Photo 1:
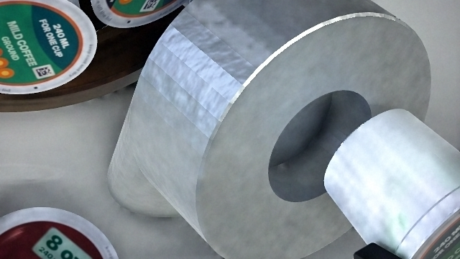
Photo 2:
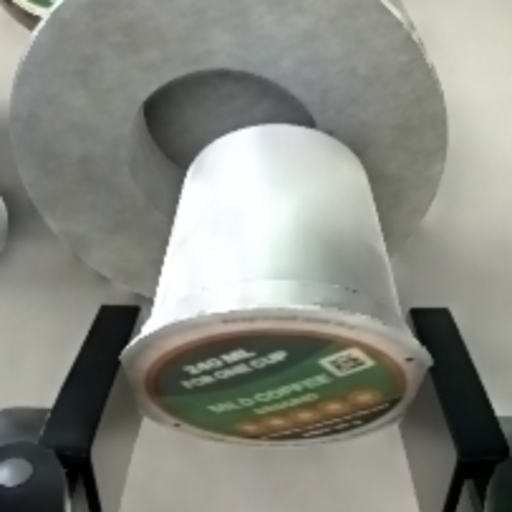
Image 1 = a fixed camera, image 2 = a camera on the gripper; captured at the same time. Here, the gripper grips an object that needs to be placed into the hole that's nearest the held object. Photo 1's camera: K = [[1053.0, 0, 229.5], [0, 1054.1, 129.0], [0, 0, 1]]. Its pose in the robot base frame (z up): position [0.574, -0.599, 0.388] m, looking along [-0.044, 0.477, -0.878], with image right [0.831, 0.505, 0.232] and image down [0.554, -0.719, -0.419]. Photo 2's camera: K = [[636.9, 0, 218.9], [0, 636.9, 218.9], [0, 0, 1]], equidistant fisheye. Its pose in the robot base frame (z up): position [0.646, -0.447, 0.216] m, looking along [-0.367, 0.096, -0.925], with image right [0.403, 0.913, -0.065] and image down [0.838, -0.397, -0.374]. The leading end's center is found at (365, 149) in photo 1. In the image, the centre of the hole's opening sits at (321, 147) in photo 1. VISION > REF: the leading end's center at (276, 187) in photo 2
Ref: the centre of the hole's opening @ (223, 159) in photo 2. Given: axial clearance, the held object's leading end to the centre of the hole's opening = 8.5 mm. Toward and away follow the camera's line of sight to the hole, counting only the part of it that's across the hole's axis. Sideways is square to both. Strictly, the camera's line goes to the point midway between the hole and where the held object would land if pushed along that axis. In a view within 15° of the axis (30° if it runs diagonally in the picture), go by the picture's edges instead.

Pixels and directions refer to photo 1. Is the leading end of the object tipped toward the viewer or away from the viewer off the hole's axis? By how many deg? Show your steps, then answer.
Leading end at (365, 149)
30 mm back along its center line: (428, 213)
If it were straight, that would be at (430, 201)
The difference has a component of 8.3 px away from the viewer
At about 1.7 px/mm, that's 8.3 / 1.7 = 4.9 mm
Its tail end leans asin(4.9 / 30) = 9° that way, so its leading end points toward the viewer
Answer: Toward, 9 deg
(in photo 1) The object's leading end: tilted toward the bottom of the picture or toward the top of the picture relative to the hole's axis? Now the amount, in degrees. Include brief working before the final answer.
Leading end at (365, 149)
30 mm back along its center line: (428, 213)
If it were straight, that would be at (430, 201)
The difference has a component of 10.3 px toward the bottom of the picture
At about 3.33 px/mm, that's 10.3 / 3.33 = 3.1 mm
Its tail end leans asin(3.1 / 30) = 6° that way, so its leading end points toward the top of the picture
Answer: Up, 6 deg
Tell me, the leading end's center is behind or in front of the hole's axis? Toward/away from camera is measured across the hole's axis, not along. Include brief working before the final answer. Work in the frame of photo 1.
Photo 1: leading end at (365, 149), hole at (321, 147)
Photo 2: leading end at (276, 187), hole at (223, 159)
Let g be the gap along the axis, d the offset away from photo 1's camera, and s the offset downward in photo 1
s ≈ -8.5 mm
In photo 1 it looks 11.0 mm out along the axis: 0.8 g + 0.6 d + 0.01 s = 11.0
In photo 2 it looks 11.0 mm across the axis (right is positive): 0.7 d - 0.71 s = 11.0
Solving: g = 8.5 mm, d = 7.1 mm
Answer: Behind
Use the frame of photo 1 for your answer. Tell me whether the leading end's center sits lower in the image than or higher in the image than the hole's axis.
Higher
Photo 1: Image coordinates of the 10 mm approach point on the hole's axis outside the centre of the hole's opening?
(341, 164)
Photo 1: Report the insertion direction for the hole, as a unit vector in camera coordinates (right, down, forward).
[-0.56, -0.51, 0.66]
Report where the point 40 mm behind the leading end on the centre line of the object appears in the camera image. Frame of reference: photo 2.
(275, 369)
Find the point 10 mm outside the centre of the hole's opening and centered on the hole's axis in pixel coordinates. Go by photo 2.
(220, 187)
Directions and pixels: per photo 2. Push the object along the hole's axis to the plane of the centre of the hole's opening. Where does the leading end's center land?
(276, 163)
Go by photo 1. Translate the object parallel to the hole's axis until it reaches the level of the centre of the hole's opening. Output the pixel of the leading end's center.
(348, 135)
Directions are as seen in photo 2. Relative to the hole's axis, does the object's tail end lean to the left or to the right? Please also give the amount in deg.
Right, 2 deg
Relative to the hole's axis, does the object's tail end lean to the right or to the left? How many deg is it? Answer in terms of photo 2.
Right, 2 deg
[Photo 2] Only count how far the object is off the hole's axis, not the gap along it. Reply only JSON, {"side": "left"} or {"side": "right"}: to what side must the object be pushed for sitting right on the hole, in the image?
{"side": "left"}
